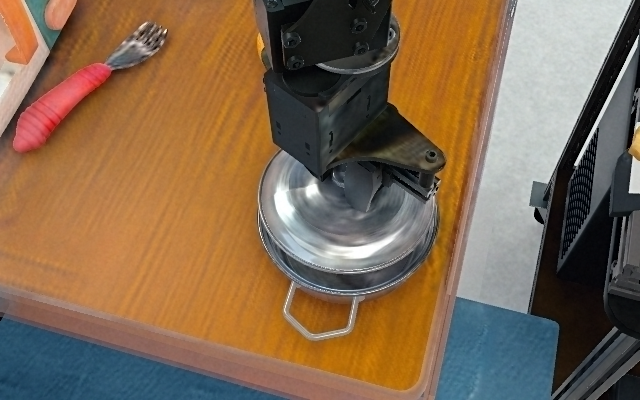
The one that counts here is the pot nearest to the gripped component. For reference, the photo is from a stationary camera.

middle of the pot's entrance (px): (347, 211)
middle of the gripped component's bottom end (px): (347, 197)
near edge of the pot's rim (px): (348, 293)
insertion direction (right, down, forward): [0.04, 0.51, 0.86]
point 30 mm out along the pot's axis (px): (347, 182)
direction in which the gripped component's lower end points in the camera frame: [0.01, 0.54, 0.84]
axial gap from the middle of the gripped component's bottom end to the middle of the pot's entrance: 9 mm
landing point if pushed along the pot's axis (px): (347, 205)
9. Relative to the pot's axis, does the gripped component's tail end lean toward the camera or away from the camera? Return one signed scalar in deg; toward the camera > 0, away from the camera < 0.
-2
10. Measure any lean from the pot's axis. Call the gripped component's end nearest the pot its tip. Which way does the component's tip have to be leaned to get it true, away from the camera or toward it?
Away
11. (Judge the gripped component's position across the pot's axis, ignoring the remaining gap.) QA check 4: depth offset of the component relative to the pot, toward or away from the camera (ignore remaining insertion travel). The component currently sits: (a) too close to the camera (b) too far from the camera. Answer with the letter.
b
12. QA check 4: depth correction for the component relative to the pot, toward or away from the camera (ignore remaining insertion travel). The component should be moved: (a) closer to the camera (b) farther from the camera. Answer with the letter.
a
